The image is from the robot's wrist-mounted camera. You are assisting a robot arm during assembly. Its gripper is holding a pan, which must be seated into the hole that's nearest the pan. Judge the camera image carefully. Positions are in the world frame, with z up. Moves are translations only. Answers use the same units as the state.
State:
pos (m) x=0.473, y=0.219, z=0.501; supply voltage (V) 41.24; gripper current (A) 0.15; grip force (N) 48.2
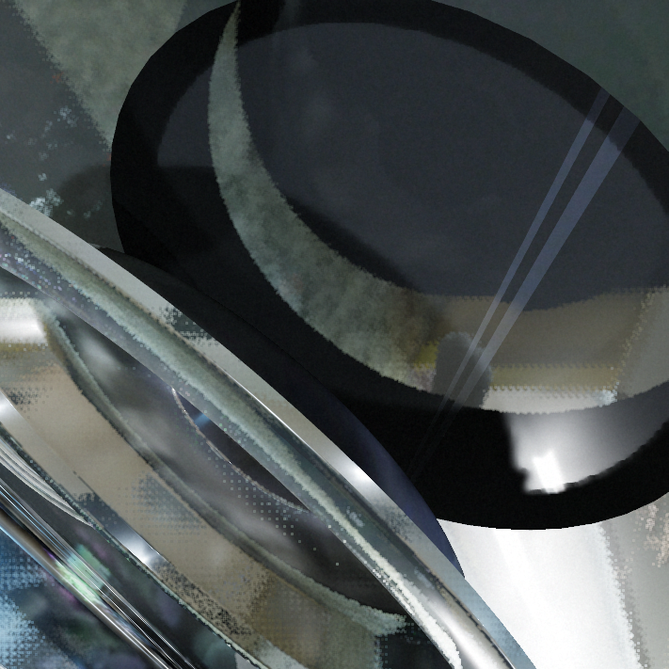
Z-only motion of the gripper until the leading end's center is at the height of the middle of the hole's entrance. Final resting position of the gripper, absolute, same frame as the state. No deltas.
x=0.473, y=0.219, z=0.462

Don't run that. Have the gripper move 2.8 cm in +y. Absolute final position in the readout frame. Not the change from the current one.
x=0.473, y=0.247, z=0.501

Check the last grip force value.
48.2 N
